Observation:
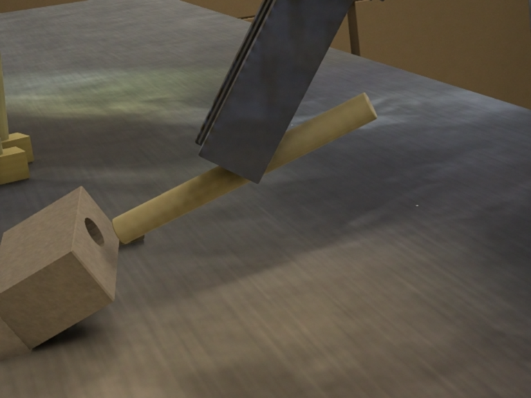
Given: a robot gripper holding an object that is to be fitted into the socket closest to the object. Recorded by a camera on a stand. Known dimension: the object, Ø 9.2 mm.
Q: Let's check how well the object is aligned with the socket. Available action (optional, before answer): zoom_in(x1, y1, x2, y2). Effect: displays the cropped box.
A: zoom_in(70, 160, 240, 330)
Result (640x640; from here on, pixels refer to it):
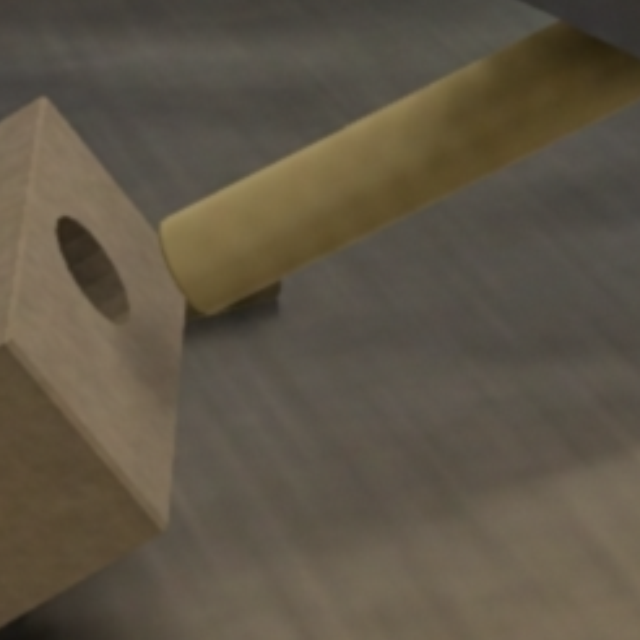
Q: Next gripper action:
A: Tilt the object's back end 3.8 degrees toward the top of the picture, pivoting on its leading end. Shift the object 4 mm toward the top of the picture and 6 mm further from the camera. Then guide it straight in.
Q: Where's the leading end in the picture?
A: [184, 268]
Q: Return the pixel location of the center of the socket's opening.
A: [93, 270]
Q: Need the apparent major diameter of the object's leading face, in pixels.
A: 105 px
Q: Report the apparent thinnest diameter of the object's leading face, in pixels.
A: 33 px
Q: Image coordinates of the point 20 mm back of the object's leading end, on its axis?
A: [381, 169]
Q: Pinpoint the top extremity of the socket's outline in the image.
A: [60, 216]
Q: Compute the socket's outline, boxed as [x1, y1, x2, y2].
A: [55, 215, 130, 325]
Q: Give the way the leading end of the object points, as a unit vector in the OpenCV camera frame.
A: [-0.88, 0.43, 0.19]
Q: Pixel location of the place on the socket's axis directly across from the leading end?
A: [179, 219]
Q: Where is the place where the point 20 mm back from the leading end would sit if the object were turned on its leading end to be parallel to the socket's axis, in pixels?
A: [373, 156]
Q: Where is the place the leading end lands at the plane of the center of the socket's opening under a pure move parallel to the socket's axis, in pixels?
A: [97, 319]
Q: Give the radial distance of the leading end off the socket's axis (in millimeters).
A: 7 mm
